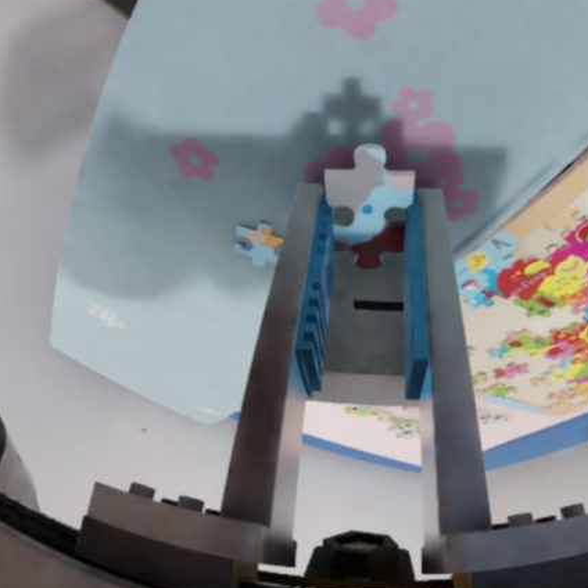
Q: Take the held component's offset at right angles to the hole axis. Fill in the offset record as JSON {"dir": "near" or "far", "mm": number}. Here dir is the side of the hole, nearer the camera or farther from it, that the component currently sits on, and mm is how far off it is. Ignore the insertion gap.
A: {"dir": "near", "mm": 1.7}
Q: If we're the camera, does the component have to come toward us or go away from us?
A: away from us
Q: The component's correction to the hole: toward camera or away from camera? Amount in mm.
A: Away from camera, 1.7 mm.
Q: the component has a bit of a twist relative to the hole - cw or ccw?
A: ccw
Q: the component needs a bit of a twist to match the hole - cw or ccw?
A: cw
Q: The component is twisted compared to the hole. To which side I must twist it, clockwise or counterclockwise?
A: Clockwise
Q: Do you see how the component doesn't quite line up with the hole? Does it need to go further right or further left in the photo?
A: It needs to go further right.
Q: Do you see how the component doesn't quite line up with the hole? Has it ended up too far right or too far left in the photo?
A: It's ended up too far left.
